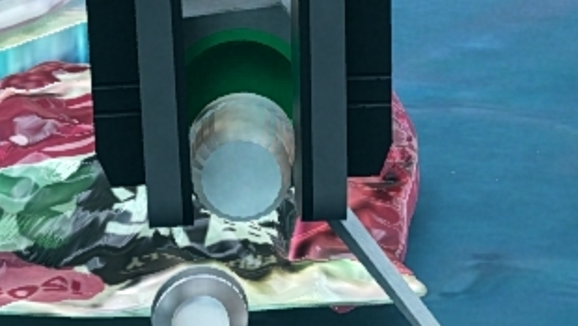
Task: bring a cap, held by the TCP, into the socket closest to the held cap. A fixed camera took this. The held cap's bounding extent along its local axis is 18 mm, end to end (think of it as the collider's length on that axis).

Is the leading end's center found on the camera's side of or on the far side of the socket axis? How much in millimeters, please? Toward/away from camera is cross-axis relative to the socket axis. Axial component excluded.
Far side, 4.2 mm
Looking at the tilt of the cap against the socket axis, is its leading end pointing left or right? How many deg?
Right, 1°
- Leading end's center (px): (241, 142)
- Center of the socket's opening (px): (239, 103)
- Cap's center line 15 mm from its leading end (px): (240, 173)
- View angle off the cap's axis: 17°
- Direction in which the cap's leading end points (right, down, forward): [-0.05, -0.34, 0.94]
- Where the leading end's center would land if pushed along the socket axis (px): (241, 129)
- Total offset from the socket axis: 4.2 mm
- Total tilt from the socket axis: 1°
